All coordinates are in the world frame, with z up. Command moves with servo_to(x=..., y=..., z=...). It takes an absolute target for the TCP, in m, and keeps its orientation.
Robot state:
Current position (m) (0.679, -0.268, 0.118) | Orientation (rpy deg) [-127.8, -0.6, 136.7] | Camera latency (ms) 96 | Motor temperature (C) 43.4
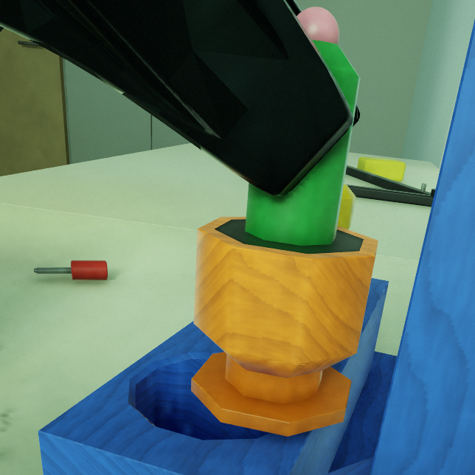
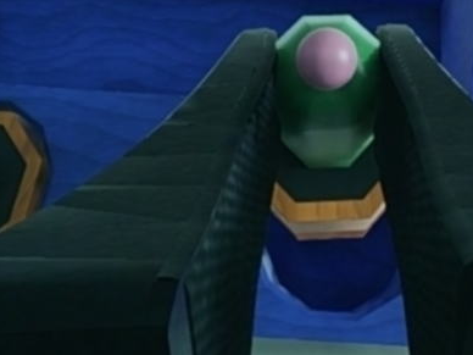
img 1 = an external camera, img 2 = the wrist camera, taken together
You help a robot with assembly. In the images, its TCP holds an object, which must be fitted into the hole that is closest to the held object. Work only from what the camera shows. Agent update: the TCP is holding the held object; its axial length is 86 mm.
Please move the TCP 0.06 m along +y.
servo_to(x=0.679, y=-0.208, z=0.118)
